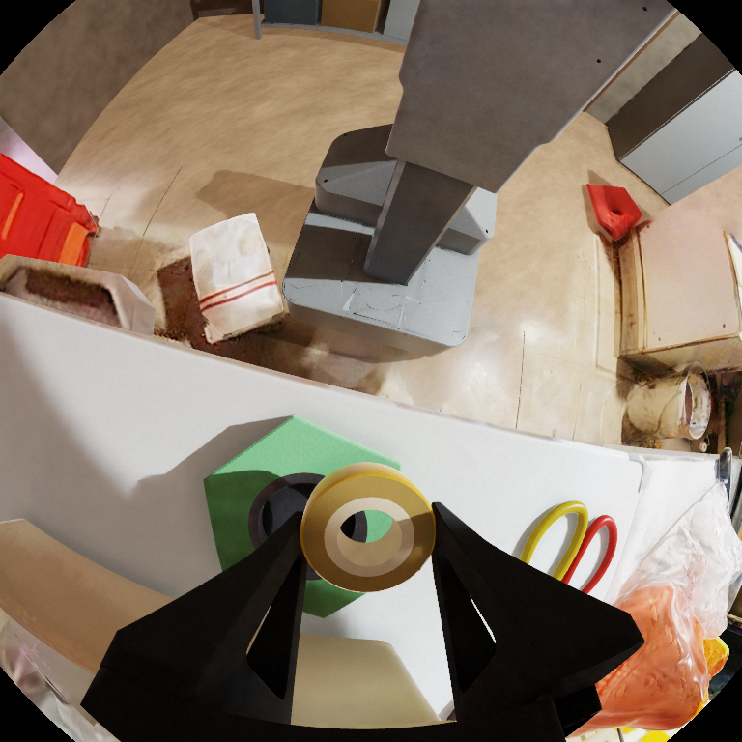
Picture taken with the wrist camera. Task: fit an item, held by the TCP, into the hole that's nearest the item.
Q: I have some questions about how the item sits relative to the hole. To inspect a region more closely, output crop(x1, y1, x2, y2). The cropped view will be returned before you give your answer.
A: crop(230, 420, 530, 720)
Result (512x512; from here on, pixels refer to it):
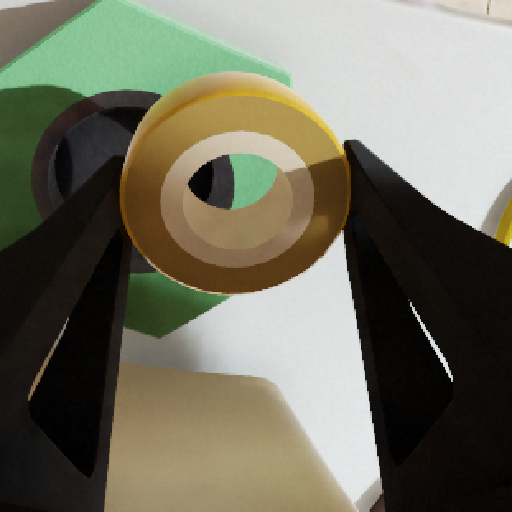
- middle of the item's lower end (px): [230, 167]
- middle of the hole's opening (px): [132, 187]
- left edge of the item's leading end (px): [129, 173]
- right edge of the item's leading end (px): [330, 156]
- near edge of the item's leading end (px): [223, 70]
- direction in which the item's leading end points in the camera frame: [-0.09, 0.08, 0.99]
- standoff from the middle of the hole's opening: 27 mm
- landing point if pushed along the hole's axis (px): [217, 132]
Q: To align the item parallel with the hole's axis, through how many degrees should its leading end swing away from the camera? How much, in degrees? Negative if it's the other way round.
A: 0.3
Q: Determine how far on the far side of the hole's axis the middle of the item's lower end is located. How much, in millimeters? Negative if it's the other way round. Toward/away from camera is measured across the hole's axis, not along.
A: -14
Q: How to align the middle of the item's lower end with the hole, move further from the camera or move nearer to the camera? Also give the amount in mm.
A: further, 14 mm
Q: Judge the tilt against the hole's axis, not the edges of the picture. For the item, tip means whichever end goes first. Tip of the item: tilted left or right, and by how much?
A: Right by 3.1°
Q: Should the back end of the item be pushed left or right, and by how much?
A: Right, 3.1°
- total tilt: 3.1 degrees
